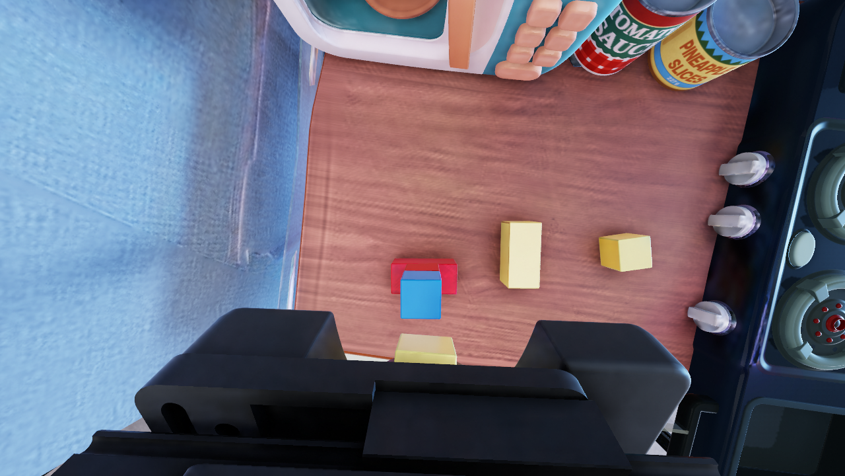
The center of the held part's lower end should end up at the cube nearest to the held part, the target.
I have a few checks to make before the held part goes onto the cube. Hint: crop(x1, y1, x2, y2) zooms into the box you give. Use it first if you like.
crop(320, 250, 510, 440)
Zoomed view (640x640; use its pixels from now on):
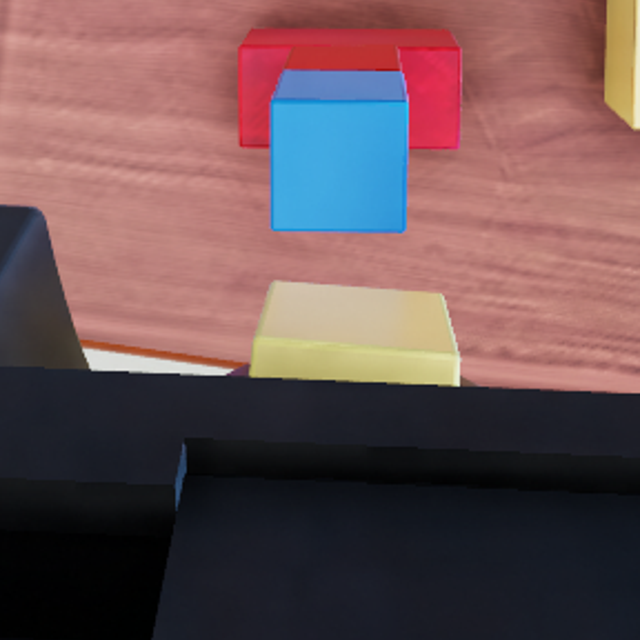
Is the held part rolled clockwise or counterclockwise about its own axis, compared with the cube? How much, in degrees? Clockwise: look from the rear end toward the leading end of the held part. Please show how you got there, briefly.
Across its leading end, its midline runs from [262, 363] to [438, 376]
Matched to the cube, that would run from [261, 368] to [438, 371]
So it's rolled about 3° clockwise
So: clockwise, 3°
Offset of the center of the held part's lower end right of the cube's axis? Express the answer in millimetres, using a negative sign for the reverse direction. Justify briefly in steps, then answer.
Leading end at [350, 369], cube at [338, 167]
Gap along the axis ≈ 35.9 mm
Pushed straight on, it lands at [351, 278]
Its miss has a component of 15.7 px right
Scale that way ≈ 4.75 px/mm
Offset = 15.7 / 4.75 = 3.3 mm
So: 3.3
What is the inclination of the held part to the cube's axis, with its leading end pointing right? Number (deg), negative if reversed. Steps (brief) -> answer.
Leading end at [350, 369]
10 mm back along its center line: [350, 393]
If it were straight, that would be at [349, 402]
The difference has a component of 0.0 px left
At about 6.15 px/mm, that's 0.0 / 6.15 = 0.0 mm
Its rear end leans asin(0.0 / 10) = 0° that way
So: 0
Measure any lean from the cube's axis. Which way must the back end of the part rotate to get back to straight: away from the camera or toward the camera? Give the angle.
Away from the camera, 9°
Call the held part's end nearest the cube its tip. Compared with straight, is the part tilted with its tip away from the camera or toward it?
It's tilted with its tip away from the camera.
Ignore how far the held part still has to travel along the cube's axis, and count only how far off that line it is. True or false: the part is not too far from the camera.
False
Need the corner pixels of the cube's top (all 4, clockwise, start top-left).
[269, 98], [410, 100], [407, 235], [268, 233]
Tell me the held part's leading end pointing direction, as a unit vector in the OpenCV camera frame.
[0.01, 0.06, 1.00]
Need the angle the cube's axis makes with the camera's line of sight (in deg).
18°
